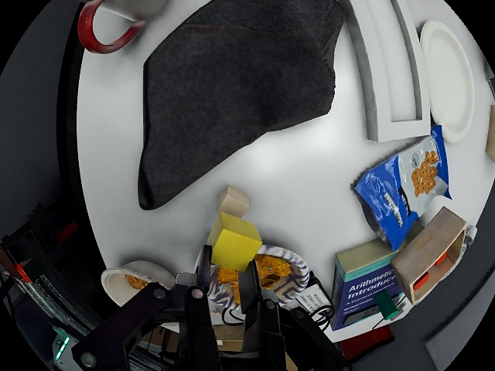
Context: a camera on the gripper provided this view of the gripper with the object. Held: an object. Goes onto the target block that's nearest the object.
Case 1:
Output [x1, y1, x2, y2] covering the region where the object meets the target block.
[180, 190, 280, 290]
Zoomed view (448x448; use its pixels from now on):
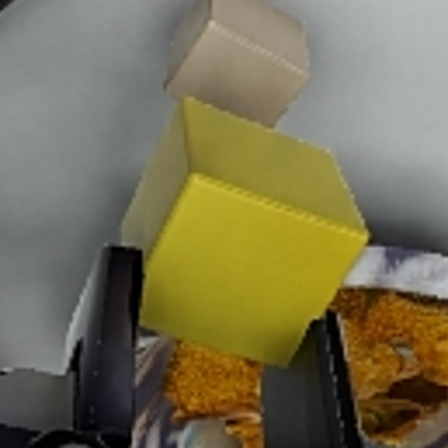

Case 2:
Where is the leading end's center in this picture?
[225, 189]

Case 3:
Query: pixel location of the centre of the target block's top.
[236, 85]

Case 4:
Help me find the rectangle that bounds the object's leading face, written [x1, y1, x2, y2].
[119, 92, 333, 274]

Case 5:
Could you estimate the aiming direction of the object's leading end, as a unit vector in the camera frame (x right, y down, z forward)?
[-0.14, -0.26, 0.95]

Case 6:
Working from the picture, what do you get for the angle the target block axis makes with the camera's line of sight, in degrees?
30

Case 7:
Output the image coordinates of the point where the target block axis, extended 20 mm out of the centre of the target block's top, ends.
[231, 133]

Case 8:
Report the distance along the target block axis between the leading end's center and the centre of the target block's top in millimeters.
42 mm

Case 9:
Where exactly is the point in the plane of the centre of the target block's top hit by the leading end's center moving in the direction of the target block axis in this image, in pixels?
[236, 77]

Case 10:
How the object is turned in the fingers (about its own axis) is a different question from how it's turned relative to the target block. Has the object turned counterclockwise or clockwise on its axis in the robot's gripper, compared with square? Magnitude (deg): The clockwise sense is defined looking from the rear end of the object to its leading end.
4° clockwise

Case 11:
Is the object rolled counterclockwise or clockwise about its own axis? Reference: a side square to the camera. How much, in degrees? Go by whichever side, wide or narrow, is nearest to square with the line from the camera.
30° clockwise

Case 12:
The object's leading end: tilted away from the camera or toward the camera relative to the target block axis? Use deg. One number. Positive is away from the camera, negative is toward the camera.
+7

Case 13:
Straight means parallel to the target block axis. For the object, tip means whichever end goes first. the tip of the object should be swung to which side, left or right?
right

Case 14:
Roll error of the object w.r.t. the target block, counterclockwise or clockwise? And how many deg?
6° counterclockwise

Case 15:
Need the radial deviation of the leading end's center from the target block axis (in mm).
2
